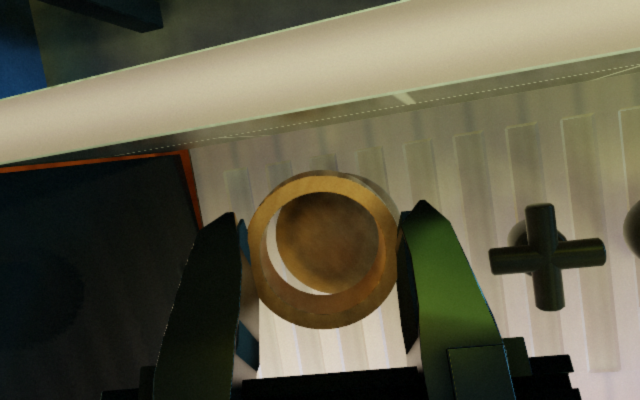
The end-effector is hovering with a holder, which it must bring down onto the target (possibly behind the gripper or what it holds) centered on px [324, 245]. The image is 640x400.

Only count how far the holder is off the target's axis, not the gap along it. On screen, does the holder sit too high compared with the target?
Yes

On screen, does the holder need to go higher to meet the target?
No

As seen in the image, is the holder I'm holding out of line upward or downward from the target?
upward

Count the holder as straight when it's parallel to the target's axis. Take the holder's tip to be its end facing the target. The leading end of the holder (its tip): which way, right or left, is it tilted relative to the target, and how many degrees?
Left, 13.1°

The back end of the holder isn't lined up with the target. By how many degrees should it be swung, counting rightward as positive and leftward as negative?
-13.1°

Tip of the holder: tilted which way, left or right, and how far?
13.1° to the left
